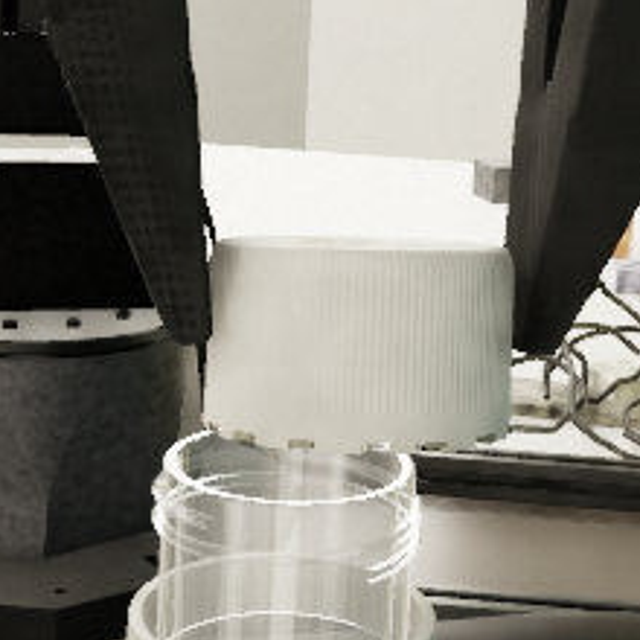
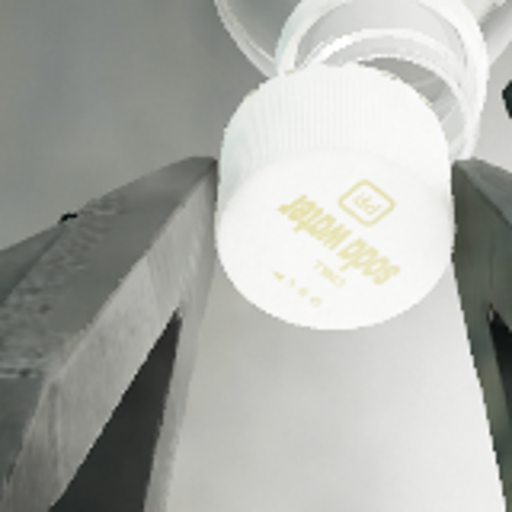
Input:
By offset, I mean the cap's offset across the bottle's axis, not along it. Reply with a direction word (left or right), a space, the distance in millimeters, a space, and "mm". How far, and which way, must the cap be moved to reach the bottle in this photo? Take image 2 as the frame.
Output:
right 7 mm
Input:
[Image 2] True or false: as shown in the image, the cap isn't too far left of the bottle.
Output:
False
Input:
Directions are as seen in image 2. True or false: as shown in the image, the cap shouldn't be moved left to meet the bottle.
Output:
True
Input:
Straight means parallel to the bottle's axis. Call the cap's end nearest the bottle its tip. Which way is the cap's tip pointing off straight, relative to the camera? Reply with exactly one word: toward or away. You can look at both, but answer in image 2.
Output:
toward
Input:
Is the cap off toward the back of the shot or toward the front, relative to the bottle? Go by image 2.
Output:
Toward the back
